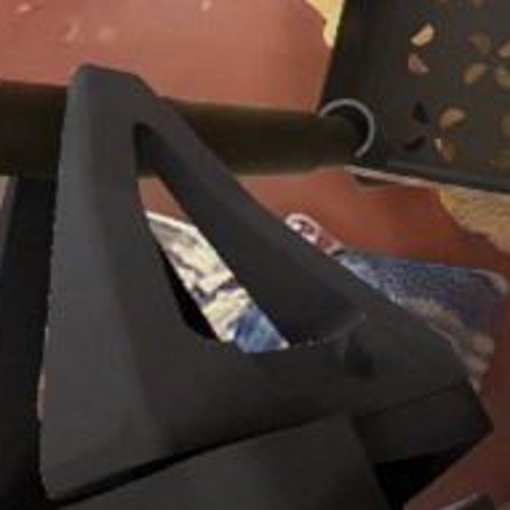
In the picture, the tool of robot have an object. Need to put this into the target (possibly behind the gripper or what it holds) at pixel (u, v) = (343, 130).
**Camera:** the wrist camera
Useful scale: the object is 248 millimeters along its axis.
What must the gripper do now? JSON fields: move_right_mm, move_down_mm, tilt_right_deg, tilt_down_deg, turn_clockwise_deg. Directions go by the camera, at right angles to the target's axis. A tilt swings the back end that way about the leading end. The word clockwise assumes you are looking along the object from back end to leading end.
{"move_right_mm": -0.2, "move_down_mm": -5.2, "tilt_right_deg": 21, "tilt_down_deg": -7, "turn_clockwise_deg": 0}
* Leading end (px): (337, 142)
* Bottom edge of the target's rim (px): (345, 155)
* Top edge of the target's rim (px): (342, 105)
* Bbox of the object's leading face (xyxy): [316, 116, 360, 168]
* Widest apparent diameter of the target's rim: 51 px
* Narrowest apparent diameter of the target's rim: 48 px
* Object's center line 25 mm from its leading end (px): (279, 141)
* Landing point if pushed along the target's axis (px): (345, 148)
